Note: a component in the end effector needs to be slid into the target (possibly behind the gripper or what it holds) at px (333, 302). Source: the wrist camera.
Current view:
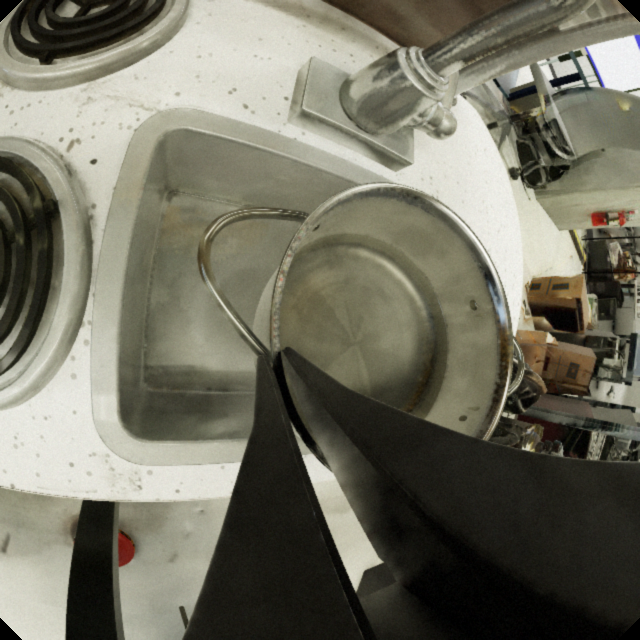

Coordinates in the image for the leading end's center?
[354, 344]

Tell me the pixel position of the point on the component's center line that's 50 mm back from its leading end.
[414, 335]

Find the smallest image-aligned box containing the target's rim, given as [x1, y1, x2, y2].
[120, 124, 451, 440]

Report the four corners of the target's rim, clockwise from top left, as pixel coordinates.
[162, 124], [451, 227], [433, 413], [120, 440]

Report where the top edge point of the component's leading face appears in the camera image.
[355, 256]

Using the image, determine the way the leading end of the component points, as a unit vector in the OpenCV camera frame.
[-0.41, 0.15, 0.90]

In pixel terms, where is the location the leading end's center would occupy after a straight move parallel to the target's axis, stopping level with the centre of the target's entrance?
[341, 341]

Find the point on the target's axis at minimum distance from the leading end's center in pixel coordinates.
[347, 302]

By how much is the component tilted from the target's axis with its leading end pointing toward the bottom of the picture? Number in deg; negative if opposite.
11

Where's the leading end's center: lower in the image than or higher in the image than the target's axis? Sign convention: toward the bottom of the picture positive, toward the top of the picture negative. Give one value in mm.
22.3

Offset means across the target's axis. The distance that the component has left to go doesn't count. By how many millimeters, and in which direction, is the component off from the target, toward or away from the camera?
8.6 mm away from the camera

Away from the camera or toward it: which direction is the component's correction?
Toward the camera.

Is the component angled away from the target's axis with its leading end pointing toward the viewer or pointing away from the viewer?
away

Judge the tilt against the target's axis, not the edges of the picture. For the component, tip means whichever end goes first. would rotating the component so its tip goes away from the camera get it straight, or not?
no
